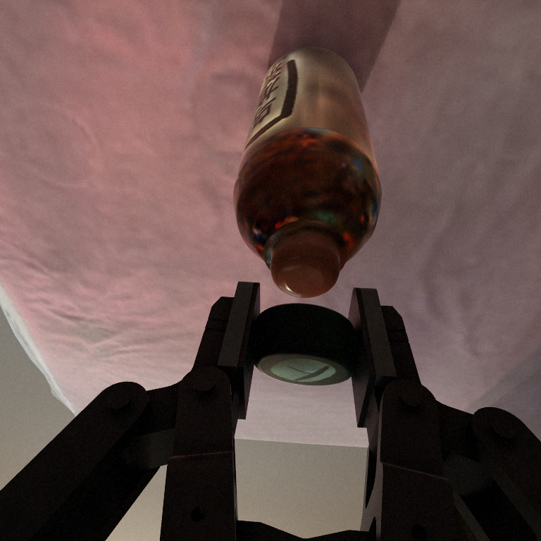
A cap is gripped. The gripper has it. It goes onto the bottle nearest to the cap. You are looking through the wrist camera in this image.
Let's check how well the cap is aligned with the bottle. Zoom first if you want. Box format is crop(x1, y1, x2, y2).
crop(200, 200, 420, 420)
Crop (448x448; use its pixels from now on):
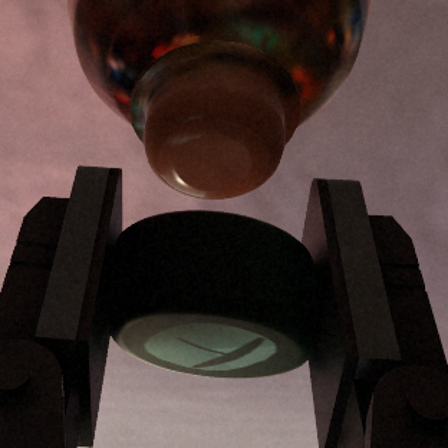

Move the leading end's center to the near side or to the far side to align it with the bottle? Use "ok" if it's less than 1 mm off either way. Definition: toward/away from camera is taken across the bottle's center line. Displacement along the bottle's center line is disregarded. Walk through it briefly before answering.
Leading end at (212, 251), bottle at (214, 164)
Gap along the axis ≈ 23.9 mm
Pushed straight on, it lands at (212, 147)
Its miss has a component of 16.8 px to the near side
Scale that way ≈ 4.1 px/mm
Offset = 16.8 / 4.1 = 4.1 mm
Answer: far side

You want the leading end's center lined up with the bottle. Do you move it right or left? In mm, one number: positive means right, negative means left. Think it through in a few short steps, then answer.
Leading end at (212, 251), bottle at (214, 164)
Gap along the axis ≈ 23.9 mm
Pushed straight on, it lands at (212, 147)
Its miss has a component of 1.5 px left
Scale that way ≈ 5.63 px/mm
Offset = 1.5 / 5.63 = 0.3 mm
Answer: 0.3

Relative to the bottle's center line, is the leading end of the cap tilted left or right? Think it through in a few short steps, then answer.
Leading end at (212, 251)
10 mm back along its center line: (209, 312)
If it were straight, that would be at (212, 303)
The difference has a component of 2.9 px left
At about 6.79 px/mm, that's 2.9 / 6.79 = 0.4 mm
Its back end leans asin(0.4 / 10) = 2° that way, so its leading end points right
Answer: right

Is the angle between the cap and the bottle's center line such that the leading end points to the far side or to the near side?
near side

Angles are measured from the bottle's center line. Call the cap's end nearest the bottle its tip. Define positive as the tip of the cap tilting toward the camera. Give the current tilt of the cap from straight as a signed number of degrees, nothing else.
15
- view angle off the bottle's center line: 44°
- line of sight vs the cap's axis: 64°
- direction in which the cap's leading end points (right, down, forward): [0.09, -0.84, 0.54]
